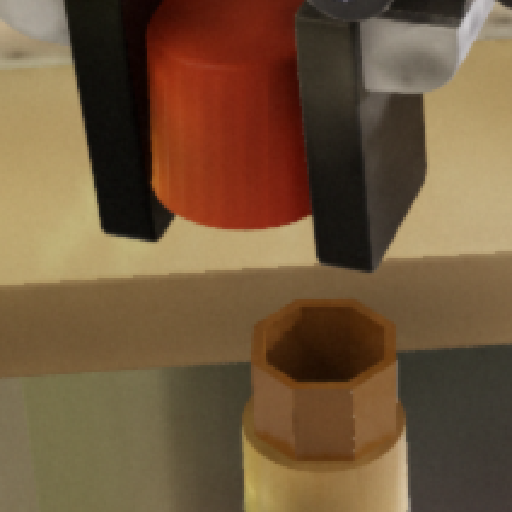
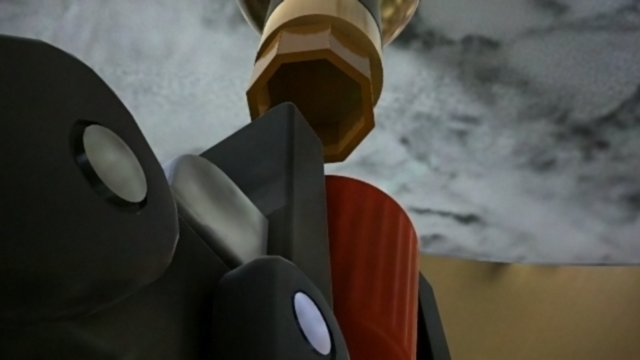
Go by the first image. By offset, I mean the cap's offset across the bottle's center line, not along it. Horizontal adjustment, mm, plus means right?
8 mm
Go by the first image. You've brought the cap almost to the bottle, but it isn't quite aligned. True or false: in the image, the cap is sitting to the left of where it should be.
True
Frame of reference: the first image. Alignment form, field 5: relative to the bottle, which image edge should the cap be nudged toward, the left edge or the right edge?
Right edge
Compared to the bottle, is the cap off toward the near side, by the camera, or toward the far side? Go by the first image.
Toward the far side, 7 mm.
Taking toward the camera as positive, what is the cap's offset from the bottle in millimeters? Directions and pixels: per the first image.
-7 mm
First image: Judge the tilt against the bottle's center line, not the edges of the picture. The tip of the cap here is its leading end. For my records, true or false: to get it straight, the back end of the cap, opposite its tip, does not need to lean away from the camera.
True
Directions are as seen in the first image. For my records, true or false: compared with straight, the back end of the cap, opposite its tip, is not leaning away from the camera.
False
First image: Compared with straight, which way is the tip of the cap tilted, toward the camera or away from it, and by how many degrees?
Toward the camera, 2.9°
